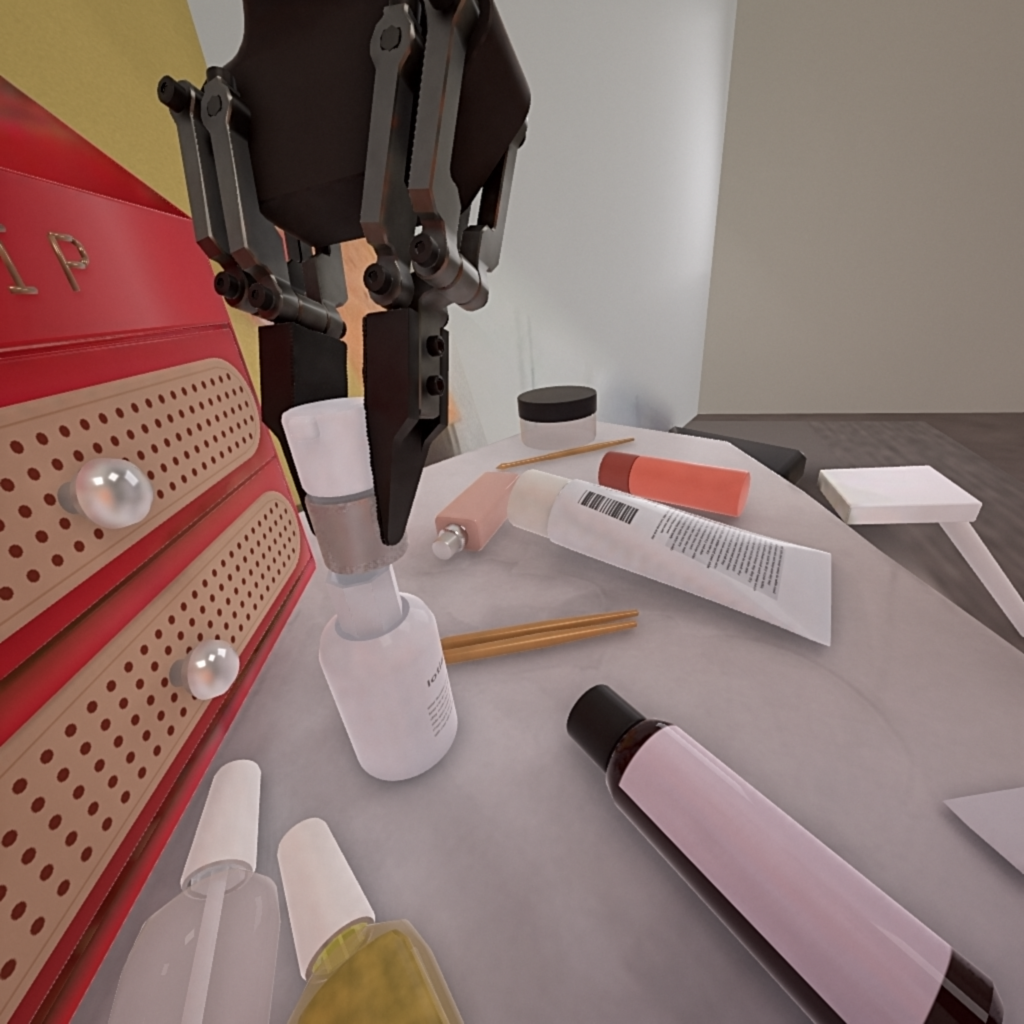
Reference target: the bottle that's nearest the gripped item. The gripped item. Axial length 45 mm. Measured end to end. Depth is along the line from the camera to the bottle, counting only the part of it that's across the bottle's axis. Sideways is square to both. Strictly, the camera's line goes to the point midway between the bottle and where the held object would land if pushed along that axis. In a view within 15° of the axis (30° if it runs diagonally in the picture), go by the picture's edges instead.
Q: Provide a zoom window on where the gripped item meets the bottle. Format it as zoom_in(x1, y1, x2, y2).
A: zoom_in(240, 340, 520, 620)
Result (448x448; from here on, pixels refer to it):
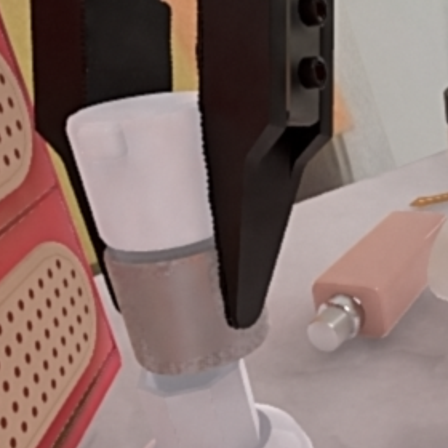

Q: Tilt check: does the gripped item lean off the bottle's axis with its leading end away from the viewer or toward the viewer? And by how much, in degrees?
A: 2.4 deg toward

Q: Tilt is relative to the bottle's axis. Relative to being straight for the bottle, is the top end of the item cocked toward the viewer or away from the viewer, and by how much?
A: Away from the viewer, 2.4°

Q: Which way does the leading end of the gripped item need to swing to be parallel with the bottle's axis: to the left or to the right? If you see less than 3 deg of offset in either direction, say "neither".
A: neither

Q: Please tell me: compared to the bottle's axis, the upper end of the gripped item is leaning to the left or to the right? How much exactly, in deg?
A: 0.8 deg right

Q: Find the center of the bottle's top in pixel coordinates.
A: (189, 365)

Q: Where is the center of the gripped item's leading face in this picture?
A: (205, 342)

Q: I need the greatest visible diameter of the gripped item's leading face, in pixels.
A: 139

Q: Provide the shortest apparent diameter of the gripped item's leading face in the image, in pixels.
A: 58

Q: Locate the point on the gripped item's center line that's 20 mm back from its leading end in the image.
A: (179, 244)

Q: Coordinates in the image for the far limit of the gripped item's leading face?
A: (197, 317)

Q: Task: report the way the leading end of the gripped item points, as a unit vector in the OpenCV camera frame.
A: [0.10, 0.91, 0.41]

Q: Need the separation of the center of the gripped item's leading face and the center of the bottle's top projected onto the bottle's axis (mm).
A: 4.9

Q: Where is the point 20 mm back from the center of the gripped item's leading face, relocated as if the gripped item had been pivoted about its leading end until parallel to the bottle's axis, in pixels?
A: (178, 246)

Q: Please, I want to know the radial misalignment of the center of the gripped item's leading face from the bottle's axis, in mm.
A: 4.3
